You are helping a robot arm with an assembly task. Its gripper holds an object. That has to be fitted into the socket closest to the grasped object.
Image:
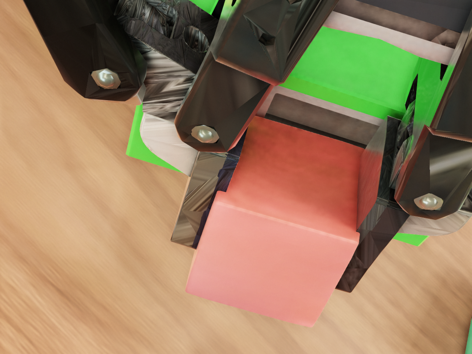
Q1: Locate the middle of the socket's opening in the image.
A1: (321, 152)

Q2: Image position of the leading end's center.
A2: (283, 175)

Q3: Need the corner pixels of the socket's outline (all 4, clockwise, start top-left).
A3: (275, 92), (412, 136), (360, 203), (241, 166)

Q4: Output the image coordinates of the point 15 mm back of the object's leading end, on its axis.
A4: (275, 223)

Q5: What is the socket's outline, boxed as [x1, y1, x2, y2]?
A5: [241, 92, 412, 203]

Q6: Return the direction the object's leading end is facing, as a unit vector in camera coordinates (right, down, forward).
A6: [0.16, -0.69, 0.71]

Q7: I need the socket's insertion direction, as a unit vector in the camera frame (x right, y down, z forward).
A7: [0.22, -0.83, 0.52]

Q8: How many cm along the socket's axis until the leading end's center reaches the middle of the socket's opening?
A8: 0.44 cm

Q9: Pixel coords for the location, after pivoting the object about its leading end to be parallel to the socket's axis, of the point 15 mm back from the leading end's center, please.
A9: (270, 232)

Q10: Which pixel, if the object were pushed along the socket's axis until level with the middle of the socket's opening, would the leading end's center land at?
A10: (286, 159)

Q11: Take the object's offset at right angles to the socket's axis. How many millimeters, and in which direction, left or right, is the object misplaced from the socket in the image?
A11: 7.3 mm, left

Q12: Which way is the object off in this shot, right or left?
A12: It's off to the left.

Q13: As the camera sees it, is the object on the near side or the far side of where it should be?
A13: the far side

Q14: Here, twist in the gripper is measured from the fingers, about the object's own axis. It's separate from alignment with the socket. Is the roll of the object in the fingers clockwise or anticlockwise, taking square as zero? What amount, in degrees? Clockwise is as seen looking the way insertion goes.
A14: anticlockwise, 0.6°

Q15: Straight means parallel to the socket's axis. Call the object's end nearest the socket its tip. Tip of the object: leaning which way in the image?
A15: Left

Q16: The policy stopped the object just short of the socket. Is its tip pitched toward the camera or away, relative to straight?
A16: Its tip is pitched away from the camera.

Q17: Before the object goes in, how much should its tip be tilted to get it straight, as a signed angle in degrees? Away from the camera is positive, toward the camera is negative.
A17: -14.1°
